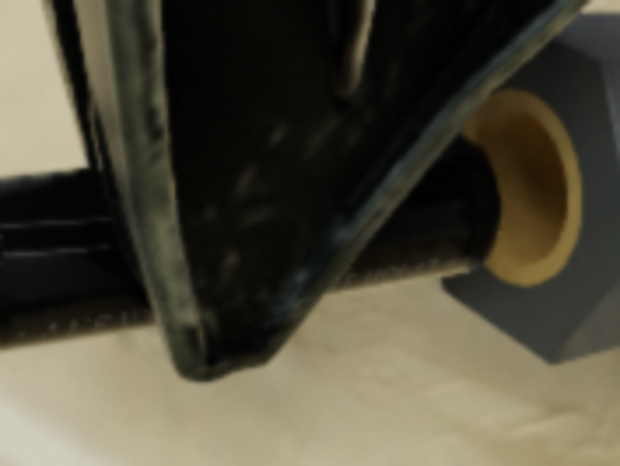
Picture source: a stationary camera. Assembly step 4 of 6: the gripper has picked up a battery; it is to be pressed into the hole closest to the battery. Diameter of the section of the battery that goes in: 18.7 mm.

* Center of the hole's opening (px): (514, 188)
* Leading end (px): (468, 199)
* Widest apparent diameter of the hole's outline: 158 px
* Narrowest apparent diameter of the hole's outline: 100 px
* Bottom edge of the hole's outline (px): (525, 266)
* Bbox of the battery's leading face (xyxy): [429, 128, 510, 268]
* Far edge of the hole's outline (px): (466, 194)
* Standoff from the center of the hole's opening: 0.003 m
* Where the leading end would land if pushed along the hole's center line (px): (485, 196)
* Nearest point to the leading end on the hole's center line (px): (496, 190)

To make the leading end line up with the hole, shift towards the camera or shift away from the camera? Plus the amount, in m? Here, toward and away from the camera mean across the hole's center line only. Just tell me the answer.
Towards, 0.006 m

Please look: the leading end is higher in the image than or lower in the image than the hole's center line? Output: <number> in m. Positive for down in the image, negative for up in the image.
+0.001

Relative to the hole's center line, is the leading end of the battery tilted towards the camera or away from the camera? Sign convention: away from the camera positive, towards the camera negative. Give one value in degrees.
-3

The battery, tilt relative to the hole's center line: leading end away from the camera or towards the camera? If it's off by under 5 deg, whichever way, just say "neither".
neither
